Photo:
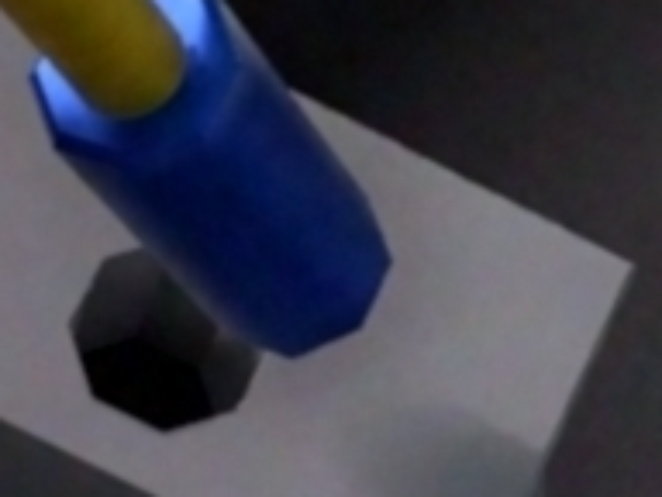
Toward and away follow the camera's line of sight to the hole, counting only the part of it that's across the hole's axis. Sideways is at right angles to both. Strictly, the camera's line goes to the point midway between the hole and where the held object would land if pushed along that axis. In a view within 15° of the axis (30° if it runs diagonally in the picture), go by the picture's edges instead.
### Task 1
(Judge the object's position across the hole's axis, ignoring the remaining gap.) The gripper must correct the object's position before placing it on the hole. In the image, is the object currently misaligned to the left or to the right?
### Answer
To the right

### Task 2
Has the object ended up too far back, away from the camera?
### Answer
Yes

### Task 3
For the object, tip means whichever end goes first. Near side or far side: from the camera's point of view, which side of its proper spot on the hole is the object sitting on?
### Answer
Far side

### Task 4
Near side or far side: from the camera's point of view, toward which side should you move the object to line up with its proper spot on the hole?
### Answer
Near side

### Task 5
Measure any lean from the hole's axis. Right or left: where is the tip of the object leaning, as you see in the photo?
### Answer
right
